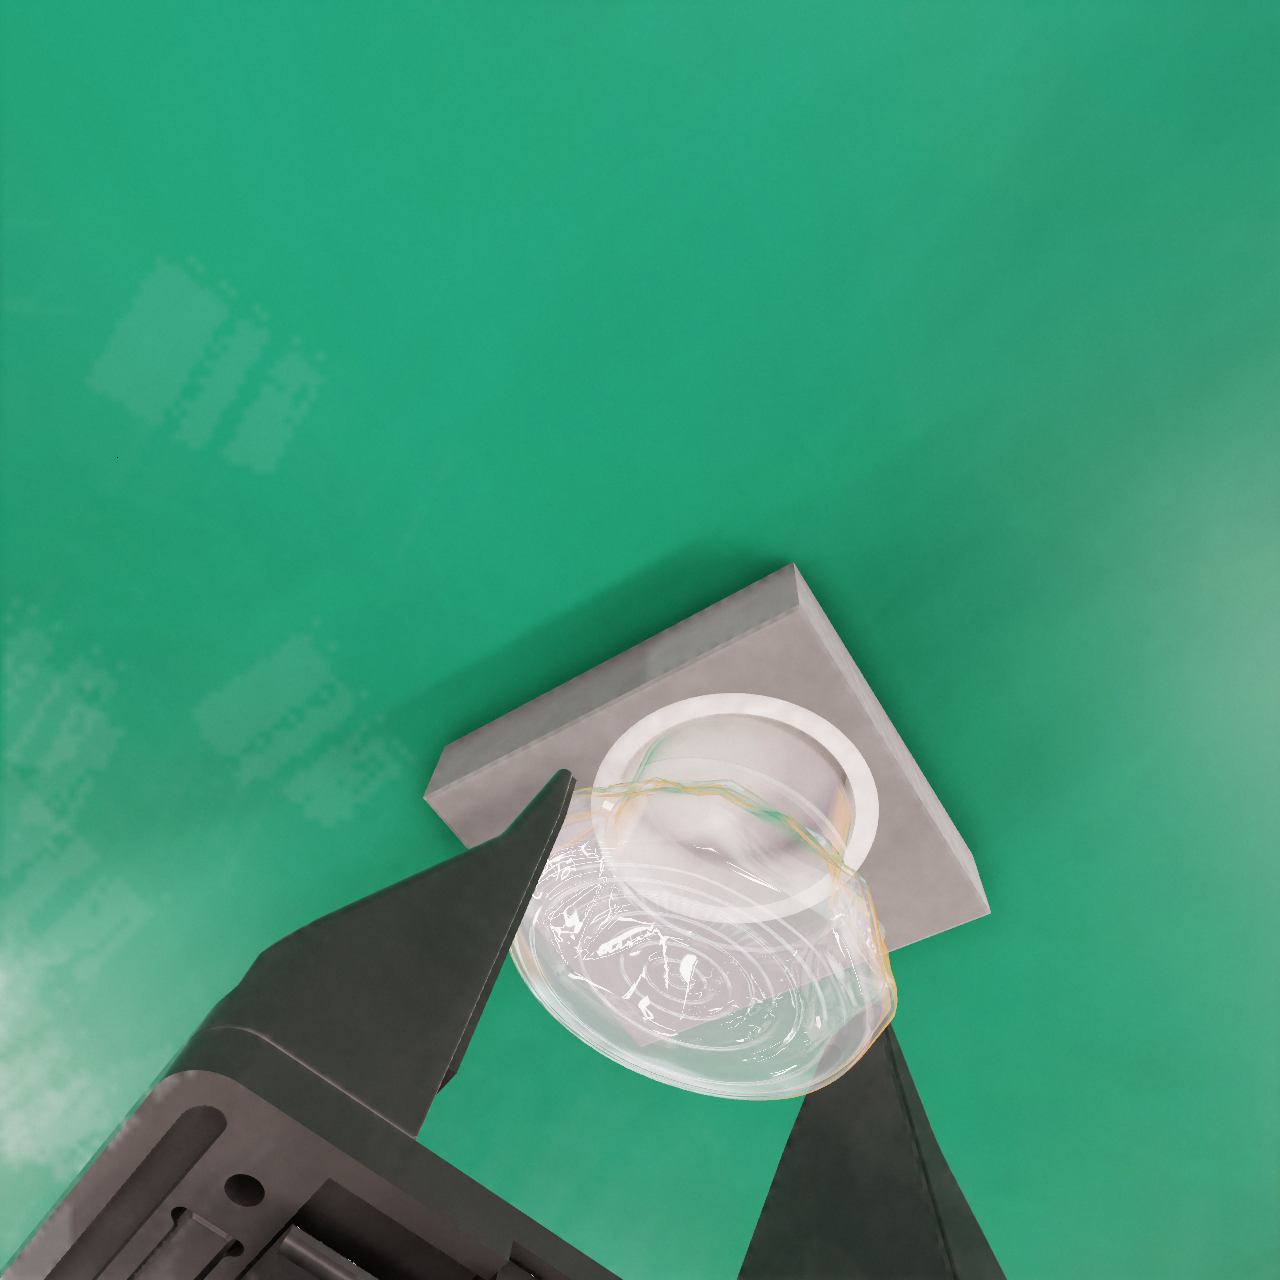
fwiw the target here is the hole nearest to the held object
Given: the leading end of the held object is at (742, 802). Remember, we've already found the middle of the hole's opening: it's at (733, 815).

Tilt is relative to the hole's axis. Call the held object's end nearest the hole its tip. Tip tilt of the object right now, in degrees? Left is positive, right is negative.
-15°
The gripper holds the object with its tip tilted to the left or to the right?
The tip is tilted to the right.
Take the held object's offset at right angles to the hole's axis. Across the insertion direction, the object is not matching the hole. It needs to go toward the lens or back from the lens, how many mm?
Back from the lens, 11 mm.
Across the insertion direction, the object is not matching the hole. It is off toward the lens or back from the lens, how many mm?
Toward the lens, 11 mm.
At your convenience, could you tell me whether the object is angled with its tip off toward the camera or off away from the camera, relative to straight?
Toward
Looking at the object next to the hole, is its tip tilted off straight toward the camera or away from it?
Its tip is tilted off toward the camera.
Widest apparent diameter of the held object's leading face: 223 px
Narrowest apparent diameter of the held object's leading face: 154 px
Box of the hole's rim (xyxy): [612, 713, 855, 907]
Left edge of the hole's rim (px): (612, 815)
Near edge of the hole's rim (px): (731, 713)
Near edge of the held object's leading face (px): (737, 716)
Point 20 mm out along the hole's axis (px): (733, 883)
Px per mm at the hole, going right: 5.0
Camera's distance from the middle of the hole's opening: 21.0 cm
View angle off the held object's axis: 46°
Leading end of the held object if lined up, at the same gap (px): (733, 846)
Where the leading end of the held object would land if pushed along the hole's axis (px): (741, 773)
